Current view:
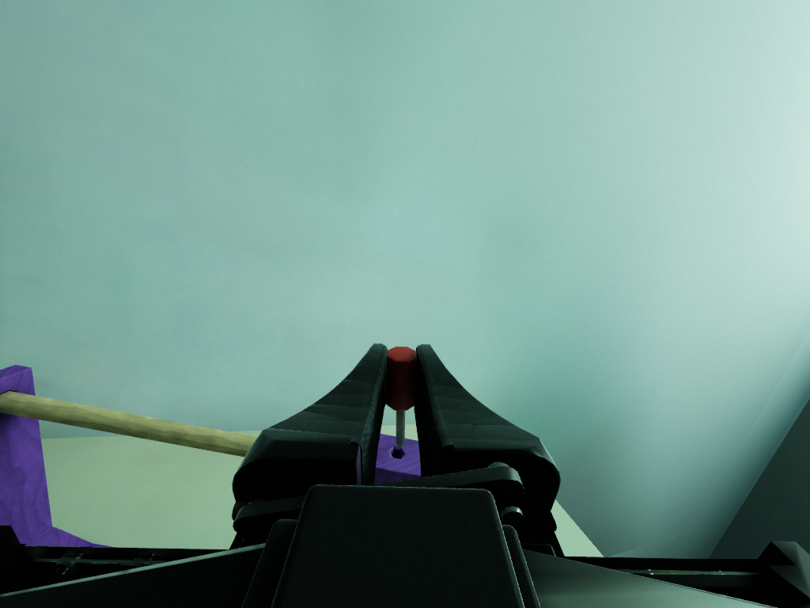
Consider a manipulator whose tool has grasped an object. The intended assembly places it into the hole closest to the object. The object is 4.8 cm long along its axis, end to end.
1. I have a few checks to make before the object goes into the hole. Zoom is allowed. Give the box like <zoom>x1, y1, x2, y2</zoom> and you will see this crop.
<zoom>340, 390, 440, 490</zoom>
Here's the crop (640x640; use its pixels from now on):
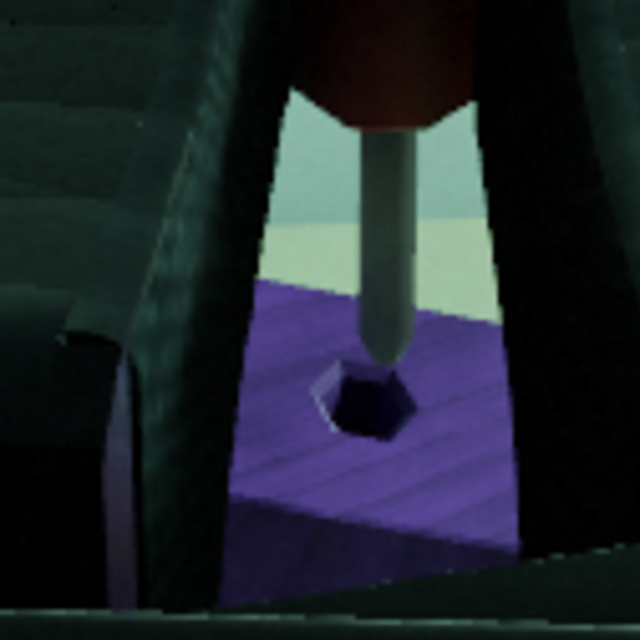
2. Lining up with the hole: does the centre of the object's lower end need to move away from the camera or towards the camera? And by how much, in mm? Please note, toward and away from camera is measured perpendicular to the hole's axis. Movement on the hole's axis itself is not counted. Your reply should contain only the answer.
away, 2.4 mm
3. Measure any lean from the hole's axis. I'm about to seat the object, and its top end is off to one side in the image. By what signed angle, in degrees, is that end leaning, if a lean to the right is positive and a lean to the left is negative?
-10.1°
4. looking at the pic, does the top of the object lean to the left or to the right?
left
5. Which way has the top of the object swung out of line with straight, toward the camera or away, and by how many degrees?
Toward the camera, 5.7°
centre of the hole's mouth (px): (364, 399)
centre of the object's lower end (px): (385, 356)
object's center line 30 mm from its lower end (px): (390, 0)
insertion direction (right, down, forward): [-0.20, 0.95, 0.25]
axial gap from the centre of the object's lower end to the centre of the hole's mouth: 6.1 mm
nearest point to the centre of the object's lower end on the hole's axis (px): (380, 331)
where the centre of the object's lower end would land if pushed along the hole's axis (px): (369, 425)
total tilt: 11.5°
